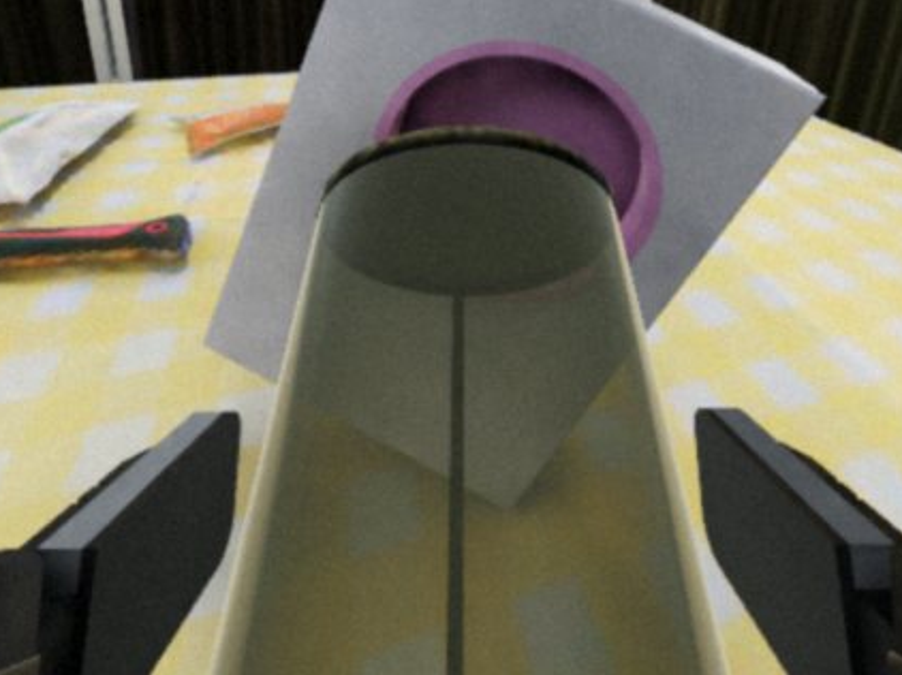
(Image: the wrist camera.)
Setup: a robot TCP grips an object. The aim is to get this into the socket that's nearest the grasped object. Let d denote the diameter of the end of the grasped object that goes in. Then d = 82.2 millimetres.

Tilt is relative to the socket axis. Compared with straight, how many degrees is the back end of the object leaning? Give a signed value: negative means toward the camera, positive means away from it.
+24.8°
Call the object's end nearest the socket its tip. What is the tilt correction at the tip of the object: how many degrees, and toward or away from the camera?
24.8° away from the camera
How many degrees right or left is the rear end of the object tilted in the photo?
15.4° right.
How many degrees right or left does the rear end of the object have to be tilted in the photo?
15.4° left.
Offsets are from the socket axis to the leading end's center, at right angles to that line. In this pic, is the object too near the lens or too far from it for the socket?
Too far
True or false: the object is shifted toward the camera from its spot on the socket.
False
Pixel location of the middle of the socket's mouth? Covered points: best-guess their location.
(509, 181)
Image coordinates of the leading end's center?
(467, 218)
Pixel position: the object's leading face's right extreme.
(607, 227)
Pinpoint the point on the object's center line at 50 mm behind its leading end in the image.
(468, 429)
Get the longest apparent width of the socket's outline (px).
267 px
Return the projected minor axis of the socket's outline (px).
234 px
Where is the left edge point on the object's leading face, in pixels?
(320, 209)
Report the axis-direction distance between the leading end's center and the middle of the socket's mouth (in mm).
21.6 mm
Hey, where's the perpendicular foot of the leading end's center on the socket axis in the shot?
(501, 219)
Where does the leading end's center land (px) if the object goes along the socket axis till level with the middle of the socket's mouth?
(479, 181)
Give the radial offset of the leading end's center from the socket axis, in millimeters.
9.7 mm
